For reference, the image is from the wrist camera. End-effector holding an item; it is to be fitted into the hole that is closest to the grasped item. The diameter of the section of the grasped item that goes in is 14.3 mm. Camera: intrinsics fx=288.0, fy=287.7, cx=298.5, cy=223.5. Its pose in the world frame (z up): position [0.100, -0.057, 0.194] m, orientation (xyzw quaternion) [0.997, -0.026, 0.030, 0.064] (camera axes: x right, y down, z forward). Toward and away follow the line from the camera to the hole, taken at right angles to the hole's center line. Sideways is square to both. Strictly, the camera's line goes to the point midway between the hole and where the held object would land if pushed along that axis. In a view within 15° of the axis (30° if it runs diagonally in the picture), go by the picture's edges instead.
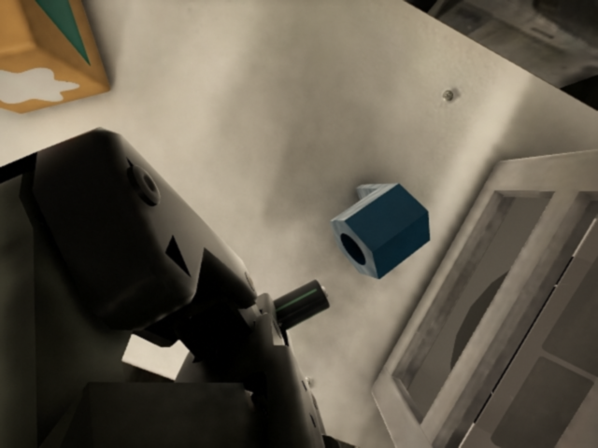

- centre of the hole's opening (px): [352, 249]
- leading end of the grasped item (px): [325, 291]
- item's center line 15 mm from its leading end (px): [295, 306]
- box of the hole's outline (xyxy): [340, 233, 365, 265]
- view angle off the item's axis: 87 degrees
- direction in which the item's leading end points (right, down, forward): [0.90, -0.44, 0.07]
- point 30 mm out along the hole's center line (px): [301, 286]
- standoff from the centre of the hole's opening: 22 mm
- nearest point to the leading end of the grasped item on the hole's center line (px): [315, 276]
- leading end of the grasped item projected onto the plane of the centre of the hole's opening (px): [363, 263]
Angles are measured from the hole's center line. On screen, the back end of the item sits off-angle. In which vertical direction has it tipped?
Up
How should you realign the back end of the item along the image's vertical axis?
Tilt it down
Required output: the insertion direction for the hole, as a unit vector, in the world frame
[0.85, 0.46, -0.25]
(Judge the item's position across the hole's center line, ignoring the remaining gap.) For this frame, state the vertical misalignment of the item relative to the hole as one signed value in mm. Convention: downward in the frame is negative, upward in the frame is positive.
-8 mm
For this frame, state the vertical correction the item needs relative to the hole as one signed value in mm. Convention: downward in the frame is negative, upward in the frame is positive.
+8 mm
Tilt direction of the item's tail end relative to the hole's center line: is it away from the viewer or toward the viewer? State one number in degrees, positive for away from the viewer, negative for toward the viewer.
8
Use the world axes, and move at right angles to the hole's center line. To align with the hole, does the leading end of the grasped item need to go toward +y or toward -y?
+y
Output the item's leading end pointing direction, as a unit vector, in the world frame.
[0.92, 0.38, -0.06]
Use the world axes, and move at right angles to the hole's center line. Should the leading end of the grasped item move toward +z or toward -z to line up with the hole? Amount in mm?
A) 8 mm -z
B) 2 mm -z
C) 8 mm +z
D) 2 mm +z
B
